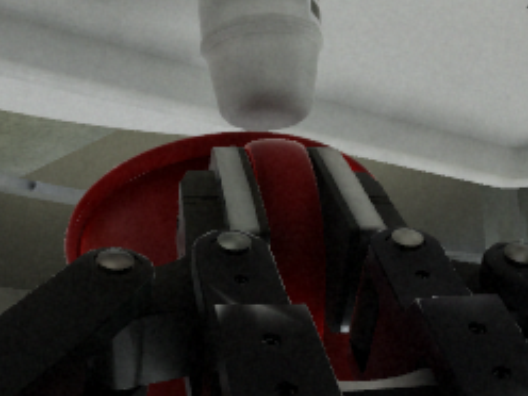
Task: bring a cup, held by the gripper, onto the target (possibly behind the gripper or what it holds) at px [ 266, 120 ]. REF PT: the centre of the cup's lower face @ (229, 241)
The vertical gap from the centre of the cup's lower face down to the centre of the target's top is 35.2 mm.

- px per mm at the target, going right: 3.4
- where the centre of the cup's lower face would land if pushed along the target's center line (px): (225, 124)
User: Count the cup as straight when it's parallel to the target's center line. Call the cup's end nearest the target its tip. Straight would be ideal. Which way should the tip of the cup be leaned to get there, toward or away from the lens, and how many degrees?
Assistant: Toward the lens, 27°
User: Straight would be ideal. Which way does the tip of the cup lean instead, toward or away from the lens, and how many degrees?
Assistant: Away from the lens, 27°
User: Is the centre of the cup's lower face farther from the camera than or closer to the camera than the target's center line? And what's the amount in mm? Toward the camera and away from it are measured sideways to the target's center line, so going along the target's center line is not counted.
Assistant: farther, 1 mm
